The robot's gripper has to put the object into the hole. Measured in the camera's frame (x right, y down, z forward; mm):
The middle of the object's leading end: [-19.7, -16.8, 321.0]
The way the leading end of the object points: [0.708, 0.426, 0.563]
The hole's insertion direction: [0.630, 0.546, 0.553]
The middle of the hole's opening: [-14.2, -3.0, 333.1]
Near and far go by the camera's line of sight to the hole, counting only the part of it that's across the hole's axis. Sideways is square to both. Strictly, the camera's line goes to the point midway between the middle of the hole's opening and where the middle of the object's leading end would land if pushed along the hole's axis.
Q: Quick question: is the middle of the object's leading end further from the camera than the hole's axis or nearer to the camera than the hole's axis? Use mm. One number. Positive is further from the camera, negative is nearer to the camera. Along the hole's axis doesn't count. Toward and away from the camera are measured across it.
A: -3
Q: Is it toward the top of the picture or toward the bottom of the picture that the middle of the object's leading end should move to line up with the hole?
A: Down
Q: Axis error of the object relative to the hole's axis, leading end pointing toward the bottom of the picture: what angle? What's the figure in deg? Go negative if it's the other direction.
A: -8
